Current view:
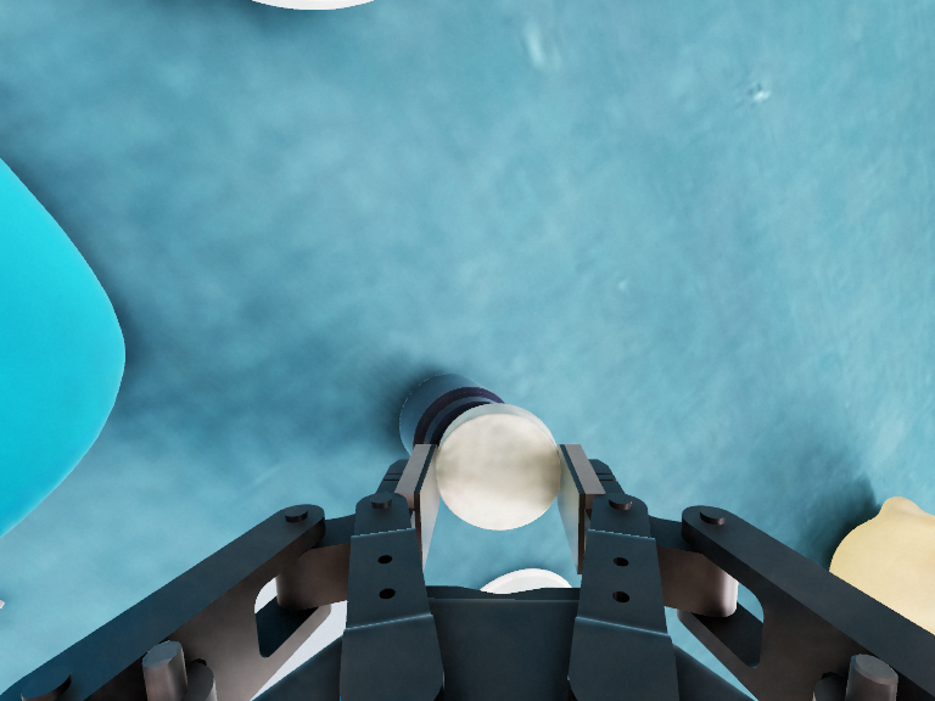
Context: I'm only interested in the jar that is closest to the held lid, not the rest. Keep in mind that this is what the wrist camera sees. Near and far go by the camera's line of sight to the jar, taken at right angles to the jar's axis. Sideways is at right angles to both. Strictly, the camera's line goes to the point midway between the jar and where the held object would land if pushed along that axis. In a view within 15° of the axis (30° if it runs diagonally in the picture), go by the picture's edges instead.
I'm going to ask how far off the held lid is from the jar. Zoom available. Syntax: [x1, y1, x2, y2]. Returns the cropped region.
[360, 340, 570, 550]
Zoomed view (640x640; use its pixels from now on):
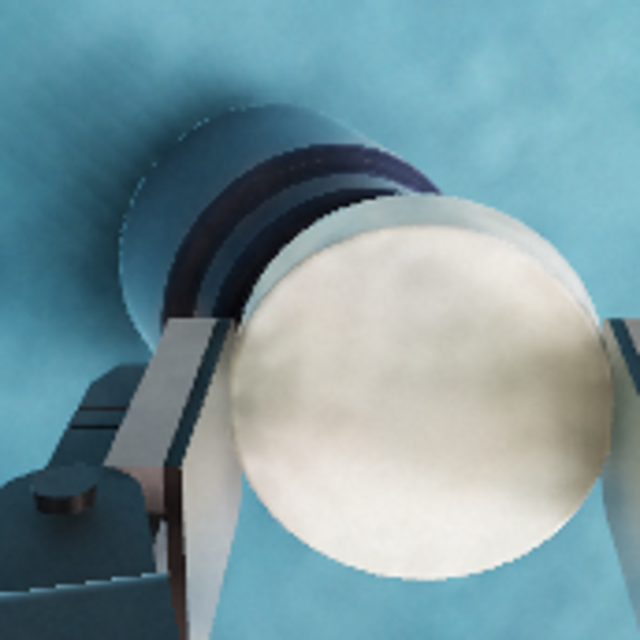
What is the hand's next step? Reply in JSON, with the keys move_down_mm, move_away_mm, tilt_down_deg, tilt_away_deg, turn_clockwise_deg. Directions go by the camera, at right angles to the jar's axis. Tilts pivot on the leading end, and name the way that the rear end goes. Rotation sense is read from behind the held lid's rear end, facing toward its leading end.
{"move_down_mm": 2.5, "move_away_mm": -2.0, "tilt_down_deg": -19, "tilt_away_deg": 16, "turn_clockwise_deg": 0}
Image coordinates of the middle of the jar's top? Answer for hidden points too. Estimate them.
(357, 337)
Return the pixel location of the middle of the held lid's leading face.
(419, 364)
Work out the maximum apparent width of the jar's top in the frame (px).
302 px
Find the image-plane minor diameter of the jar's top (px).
255 px
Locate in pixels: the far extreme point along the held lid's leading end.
(533, 494)
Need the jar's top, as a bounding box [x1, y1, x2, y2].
[215, 194, 490, 477]
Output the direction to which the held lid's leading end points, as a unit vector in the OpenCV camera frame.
[0.05, -0.23, 0.97]
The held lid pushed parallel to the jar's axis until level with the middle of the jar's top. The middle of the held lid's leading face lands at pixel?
(383, 331)
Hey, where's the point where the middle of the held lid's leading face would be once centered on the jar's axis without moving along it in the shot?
(392, 371)
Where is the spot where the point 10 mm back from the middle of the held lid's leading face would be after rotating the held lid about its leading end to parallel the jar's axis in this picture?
(460, 402)
